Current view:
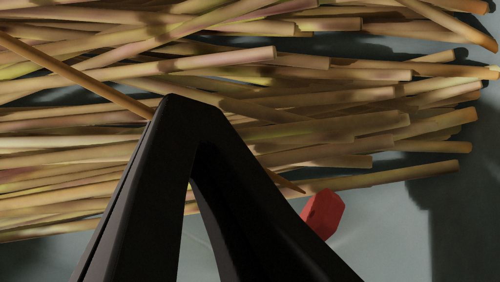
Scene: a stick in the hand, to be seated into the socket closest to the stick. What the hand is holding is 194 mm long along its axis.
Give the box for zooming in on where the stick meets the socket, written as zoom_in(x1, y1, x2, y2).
zoom_in(260, 150, 360, 250)
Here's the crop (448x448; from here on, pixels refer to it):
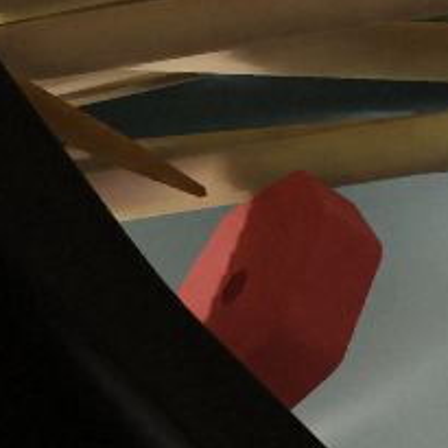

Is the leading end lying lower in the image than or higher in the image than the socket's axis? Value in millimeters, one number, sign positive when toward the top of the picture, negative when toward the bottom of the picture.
3.3

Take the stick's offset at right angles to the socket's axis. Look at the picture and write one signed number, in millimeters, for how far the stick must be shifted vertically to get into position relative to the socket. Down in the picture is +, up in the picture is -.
+3.3 mm

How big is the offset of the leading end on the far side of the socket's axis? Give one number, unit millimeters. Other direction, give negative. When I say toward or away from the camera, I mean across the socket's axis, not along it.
3.1

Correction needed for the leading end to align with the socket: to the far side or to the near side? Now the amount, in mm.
3.1 mm to the near side

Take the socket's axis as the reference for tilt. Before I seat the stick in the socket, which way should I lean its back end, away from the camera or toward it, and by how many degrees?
Away from the camera, by 6 degrees.

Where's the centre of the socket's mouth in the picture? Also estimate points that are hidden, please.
(234, 287)

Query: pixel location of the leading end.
(207, 195)

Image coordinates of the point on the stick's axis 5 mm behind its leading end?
(133, 157)

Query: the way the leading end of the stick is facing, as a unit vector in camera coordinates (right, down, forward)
[0.83, 0.44, 0.34]

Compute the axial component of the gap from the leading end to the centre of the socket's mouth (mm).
3.0

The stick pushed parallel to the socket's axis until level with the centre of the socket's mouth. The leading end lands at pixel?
(250, 224)

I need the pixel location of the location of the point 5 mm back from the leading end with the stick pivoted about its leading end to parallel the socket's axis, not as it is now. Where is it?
(135, 146)
